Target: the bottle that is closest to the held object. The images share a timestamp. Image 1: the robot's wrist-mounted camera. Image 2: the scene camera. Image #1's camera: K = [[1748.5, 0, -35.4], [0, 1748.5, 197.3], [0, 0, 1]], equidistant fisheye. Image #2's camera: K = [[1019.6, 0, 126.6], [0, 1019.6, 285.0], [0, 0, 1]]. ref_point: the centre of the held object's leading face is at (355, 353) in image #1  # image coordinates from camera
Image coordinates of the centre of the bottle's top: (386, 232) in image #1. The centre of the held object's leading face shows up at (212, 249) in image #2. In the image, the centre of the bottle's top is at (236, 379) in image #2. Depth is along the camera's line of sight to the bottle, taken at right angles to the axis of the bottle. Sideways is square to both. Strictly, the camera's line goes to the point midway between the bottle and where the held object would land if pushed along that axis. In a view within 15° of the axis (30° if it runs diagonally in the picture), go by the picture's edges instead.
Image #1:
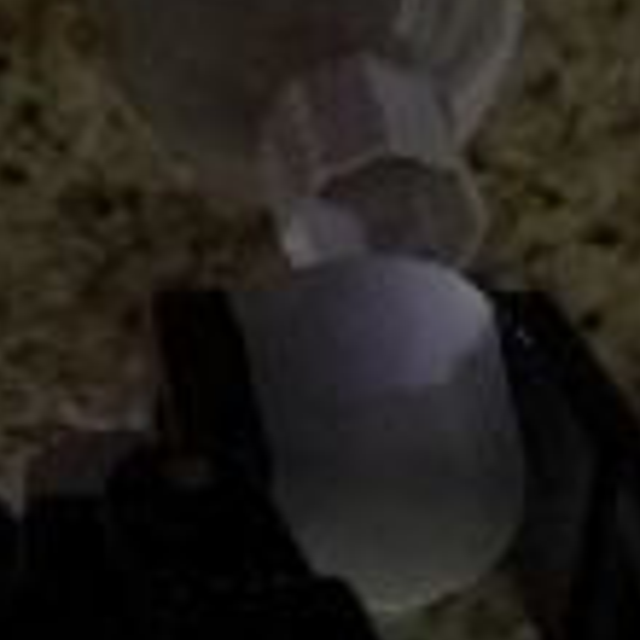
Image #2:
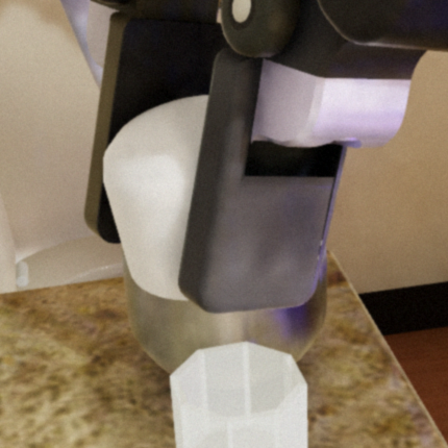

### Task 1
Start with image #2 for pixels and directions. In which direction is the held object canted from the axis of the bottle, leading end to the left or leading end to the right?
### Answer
Right
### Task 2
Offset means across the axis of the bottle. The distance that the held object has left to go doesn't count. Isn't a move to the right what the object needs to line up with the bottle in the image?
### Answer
Yes
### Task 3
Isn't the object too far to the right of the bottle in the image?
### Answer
No
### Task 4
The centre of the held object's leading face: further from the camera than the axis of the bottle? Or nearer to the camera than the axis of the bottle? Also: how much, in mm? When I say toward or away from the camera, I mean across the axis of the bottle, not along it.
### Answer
7.1 mm further
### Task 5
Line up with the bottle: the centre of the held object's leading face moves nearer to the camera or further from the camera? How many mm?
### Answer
7.1 mm nearer
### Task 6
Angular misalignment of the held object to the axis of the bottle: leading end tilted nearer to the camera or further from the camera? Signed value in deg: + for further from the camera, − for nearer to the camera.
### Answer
4
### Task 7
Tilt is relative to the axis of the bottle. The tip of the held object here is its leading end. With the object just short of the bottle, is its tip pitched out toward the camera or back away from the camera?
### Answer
Back away from the camera
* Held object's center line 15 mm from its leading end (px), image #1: (374, 478)
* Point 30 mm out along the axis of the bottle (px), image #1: (445, 419)
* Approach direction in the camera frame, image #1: [0.00, -0.58, 0.82]
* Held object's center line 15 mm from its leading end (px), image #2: (193, 171)
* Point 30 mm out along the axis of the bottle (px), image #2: (228, 222)
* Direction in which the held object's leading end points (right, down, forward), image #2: [0.25, 0.81, 0.54]
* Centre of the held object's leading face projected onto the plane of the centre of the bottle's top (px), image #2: (219, 356)
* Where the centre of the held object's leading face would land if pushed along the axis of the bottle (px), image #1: (320, 223)
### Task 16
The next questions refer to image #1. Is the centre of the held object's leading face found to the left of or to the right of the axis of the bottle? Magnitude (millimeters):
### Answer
6.6 mm left
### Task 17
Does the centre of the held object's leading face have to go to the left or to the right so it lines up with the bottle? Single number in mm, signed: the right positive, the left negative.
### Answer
6.6
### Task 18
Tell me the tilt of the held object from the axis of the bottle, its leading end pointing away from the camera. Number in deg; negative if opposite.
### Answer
-8
